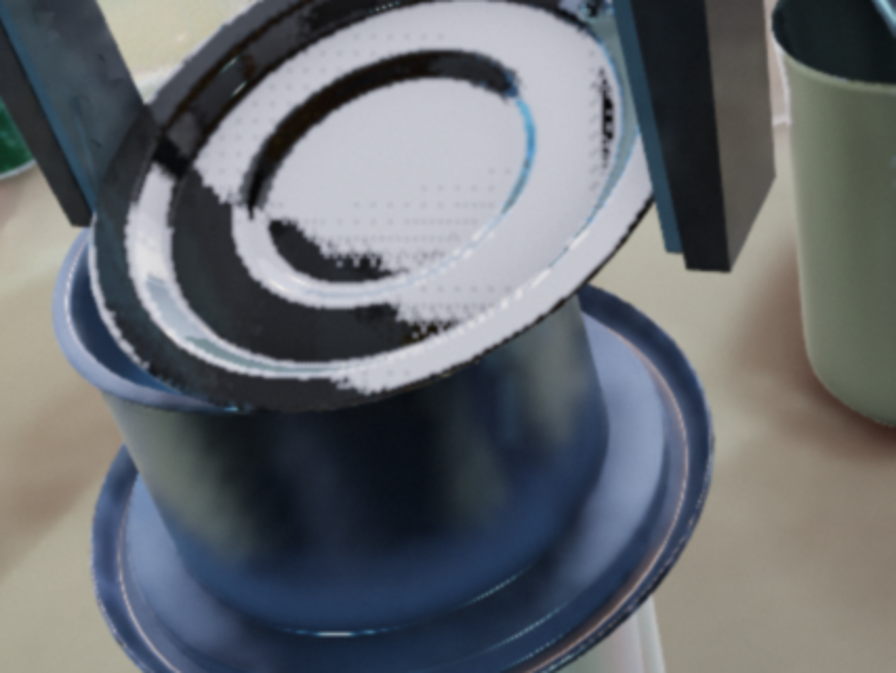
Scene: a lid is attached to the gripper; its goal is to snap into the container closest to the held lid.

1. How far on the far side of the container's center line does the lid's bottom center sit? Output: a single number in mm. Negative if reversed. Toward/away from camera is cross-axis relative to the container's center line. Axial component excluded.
-16.6

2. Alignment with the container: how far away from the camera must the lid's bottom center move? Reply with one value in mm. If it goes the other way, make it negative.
16.6

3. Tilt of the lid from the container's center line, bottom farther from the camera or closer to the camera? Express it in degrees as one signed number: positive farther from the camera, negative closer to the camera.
10

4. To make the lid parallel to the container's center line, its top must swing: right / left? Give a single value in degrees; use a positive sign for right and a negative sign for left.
9

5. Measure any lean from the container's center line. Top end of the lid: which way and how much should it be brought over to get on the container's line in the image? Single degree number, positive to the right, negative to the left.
9°

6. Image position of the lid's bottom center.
[389, 182]

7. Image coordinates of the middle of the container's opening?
[296, 225]

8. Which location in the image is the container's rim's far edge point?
[263, 113]

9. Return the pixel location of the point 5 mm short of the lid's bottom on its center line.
[373, 154]

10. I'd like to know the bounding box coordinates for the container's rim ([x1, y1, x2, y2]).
[71, 90, 537, 390]

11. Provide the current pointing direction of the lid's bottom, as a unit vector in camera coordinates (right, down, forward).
[0.44, 0.59, 0.67]

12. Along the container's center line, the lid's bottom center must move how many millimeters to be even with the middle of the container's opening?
12.2 mm

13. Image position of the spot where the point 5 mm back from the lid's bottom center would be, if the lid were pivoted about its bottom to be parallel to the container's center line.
[378, 147]

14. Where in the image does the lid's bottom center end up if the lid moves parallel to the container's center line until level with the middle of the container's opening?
[414, 261]
